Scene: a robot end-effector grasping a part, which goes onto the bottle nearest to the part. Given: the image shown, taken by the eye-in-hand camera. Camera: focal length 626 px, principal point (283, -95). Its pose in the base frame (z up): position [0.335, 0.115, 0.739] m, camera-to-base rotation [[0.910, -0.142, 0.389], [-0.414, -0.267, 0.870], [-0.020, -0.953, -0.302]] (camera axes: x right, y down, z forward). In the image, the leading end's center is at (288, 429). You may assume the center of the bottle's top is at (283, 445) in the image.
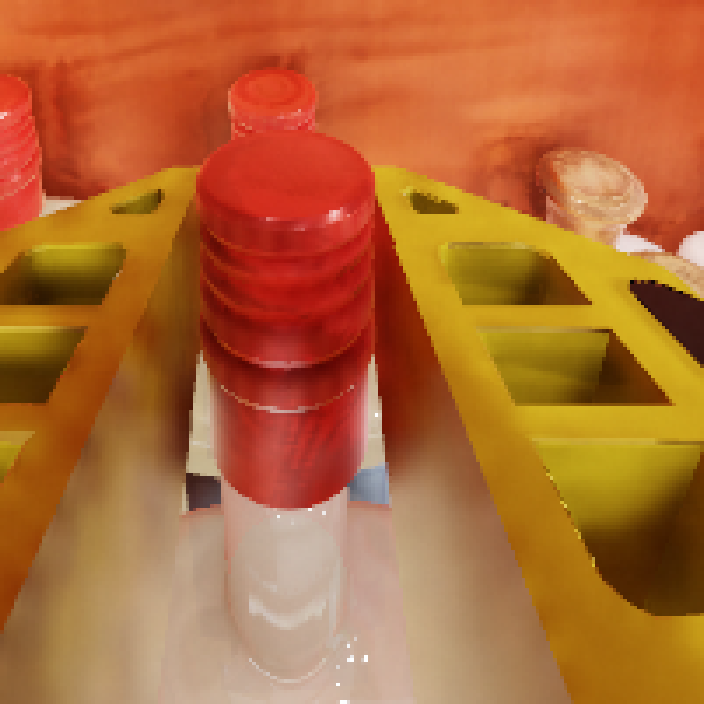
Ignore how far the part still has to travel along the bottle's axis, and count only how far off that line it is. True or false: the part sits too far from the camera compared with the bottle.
False

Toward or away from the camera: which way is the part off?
Toward the camera

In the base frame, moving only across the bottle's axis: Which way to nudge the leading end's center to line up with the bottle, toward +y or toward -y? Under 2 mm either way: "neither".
+y

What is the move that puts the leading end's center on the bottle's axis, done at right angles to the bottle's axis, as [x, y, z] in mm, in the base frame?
[0.7, 3.7, 0.0]

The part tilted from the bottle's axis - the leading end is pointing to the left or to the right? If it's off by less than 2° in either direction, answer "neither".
neither

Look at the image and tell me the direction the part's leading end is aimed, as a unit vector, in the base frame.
[-0.08, -0.17, -0.98]

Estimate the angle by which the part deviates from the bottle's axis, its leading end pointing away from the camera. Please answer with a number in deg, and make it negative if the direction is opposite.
-11

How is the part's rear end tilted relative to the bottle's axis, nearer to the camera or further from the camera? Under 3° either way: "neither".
further

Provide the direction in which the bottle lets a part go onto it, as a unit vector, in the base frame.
[0.00, 0.00, -1.00]
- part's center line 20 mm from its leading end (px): (286, 289)
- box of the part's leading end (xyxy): [209, 362, 367, 515]
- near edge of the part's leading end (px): (291, 515)
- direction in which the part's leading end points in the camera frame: [0.01, 0.99, 0.12]

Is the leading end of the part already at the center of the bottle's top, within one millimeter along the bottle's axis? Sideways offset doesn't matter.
no
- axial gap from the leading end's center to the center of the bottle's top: 9.1 mm
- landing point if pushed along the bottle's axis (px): (289, 476)
